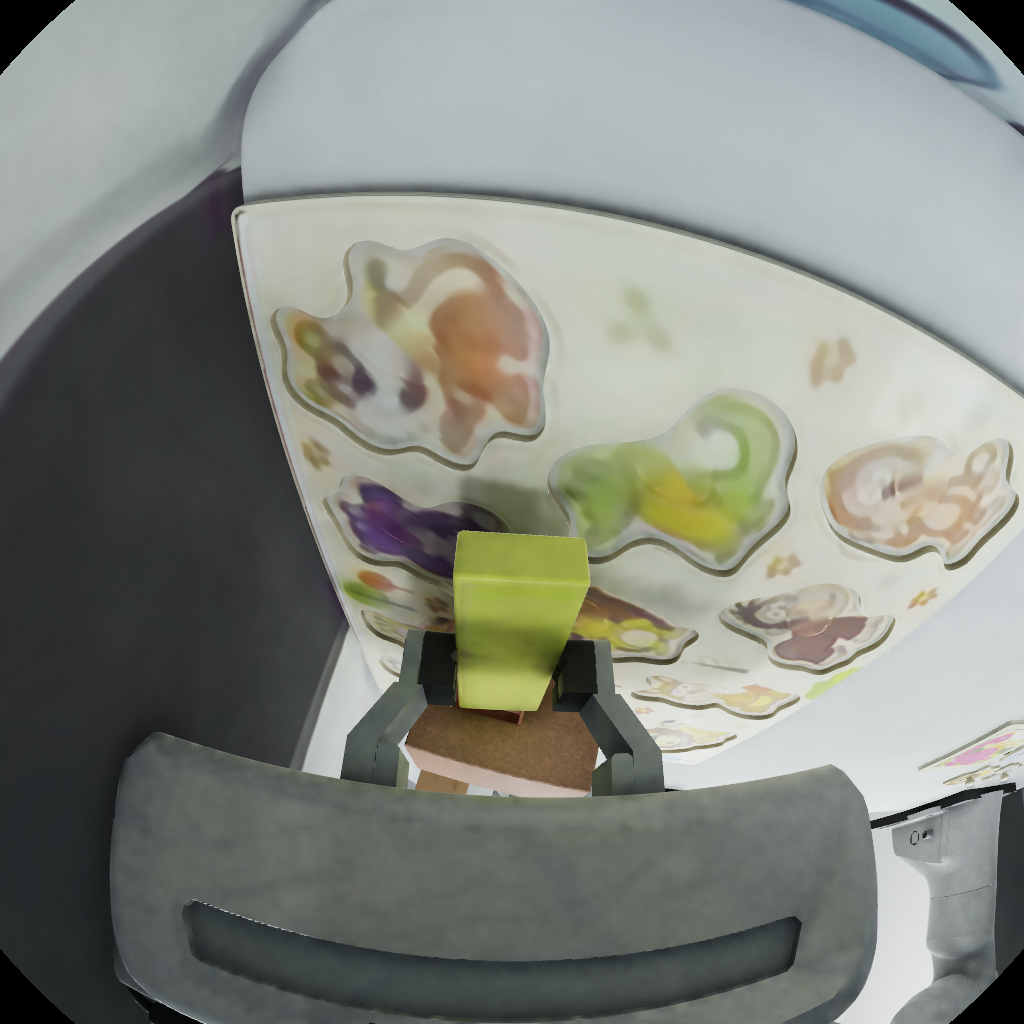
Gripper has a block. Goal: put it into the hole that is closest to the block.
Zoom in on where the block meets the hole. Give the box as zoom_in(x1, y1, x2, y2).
zoom_in(360, 500, 590, 730)
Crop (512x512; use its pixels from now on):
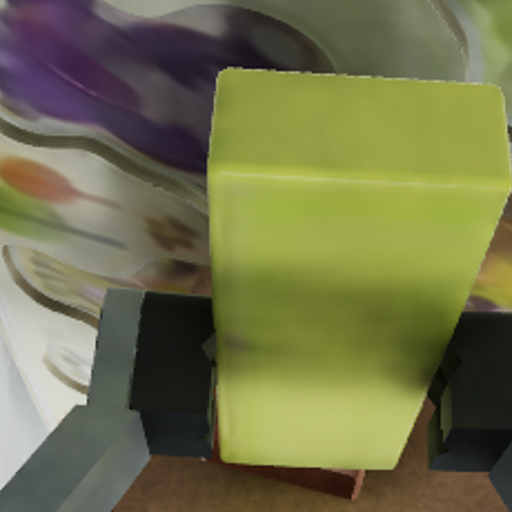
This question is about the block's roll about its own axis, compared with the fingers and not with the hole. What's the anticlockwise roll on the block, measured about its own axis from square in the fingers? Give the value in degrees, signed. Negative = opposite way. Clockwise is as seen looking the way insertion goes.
+1
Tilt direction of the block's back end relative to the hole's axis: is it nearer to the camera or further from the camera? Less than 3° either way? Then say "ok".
ok
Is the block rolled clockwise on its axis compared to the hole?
No
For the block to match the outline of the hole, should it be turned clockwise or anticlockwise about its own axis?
Clockwise
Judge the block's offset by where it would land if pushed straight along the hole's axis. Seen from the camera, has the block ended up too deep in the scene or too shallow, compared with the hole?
Too deep
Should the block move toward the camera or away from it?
toward
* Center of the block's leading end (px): (308, 432)
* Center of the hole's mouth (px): (281, 442)
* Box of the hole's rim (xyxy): [186, 384, 375, 501]
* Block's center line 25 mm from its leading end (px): (318, 377)
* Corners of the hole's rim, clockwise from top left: (209, 384), (375, 429), (357, 501), (186, 454)
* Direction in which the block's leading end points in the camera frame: [-0.08, 0.67, 0.74]
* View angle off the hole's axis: 18°
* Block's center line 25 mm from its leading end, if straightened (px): (319, 380)
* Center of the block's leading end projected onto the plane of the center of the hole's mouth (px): (307, 438)
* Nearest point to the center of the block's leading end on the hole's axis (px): (282, 437)
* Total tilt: 1°
